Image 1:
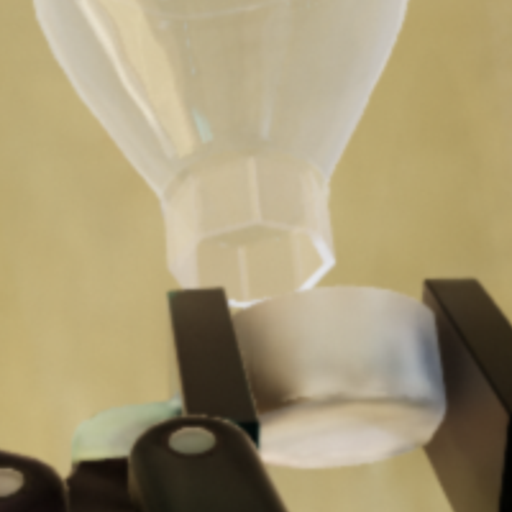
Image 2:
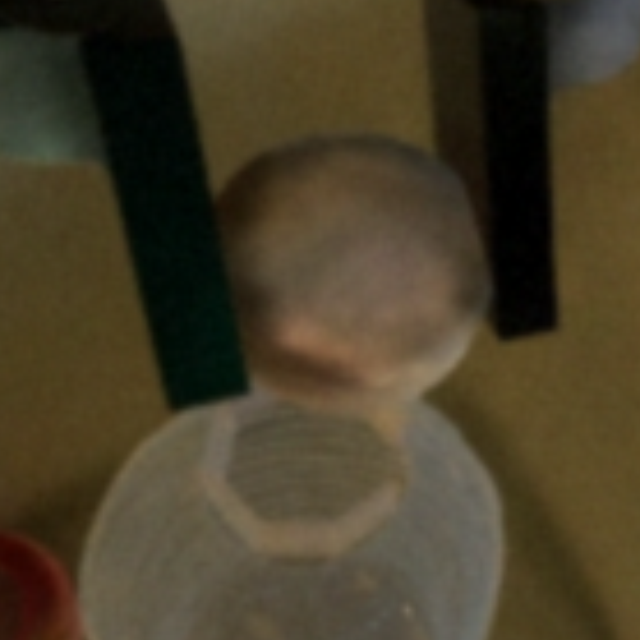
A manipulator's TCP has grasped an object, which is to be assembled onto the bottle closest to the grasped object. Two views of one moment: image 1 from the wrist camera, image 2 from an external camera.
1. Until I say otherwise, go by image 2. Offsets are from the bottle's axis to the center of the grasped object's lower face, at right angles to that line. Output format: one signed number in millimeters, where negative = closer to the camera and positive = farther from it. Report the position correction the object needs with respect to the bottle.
-12
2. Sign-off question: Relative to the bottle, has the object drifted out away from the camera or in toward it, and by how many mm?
Out away from the camera, 12 mm
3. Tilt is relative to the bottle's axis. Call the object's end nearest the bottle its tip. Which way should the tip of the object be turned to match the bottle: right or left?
Right
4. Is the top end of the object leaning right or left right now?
Right
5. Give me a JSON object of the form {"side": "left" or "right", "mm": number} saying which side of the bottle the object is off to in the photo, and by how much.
{"side": "right", "mm": 4}
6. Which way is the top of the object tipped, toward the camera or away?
toward
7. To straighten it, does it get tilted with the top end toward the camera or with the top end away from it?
Top away
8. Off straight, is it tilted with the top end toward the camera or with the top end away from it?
Top toward
